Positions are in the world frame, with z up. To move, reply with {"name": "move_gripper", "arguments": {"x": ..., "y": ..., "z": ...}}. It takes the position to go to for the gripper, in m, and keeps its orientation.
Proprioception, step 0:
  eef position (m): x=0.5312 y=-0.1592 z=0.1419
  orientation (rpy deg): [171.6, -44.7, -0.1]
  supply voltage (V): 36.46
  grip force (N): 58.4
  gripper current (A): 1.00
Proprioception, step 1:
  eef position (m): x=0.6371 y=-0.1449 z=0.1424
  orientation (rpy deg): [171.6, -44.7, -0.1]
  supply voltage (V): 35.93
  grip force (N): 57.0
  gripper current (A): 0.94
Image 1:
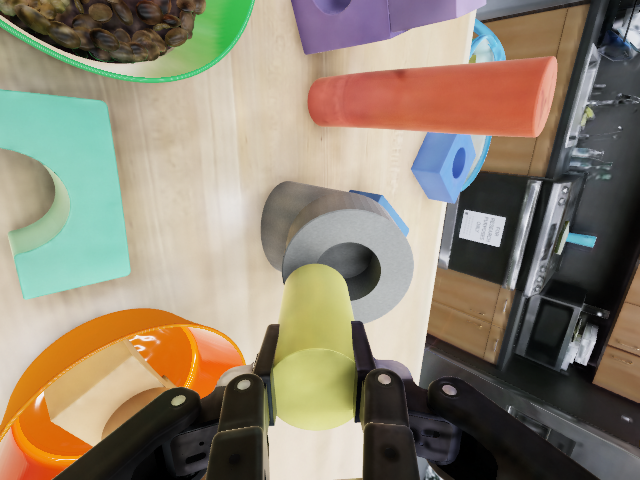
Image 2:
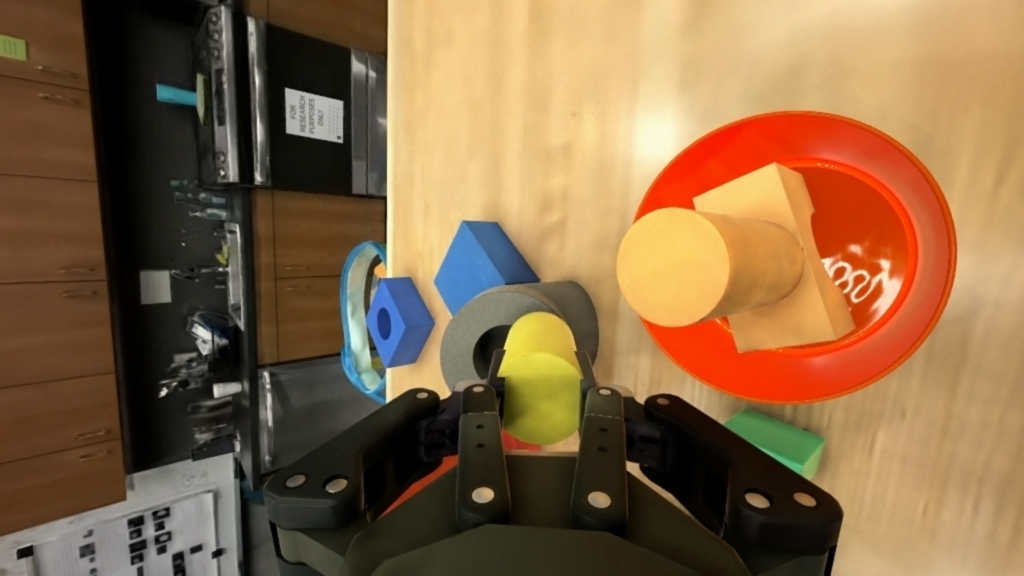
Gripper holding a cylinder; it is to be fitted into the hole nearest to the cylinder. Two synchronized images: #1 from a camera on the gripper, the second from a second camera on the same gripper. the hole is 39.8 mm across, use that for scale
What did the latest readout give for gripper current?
0.94 A

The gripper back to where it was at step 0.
{"name": "move_gripper", "arguments": {"x": 0.5312, "y": -0.1592, "z": 0.1419}}
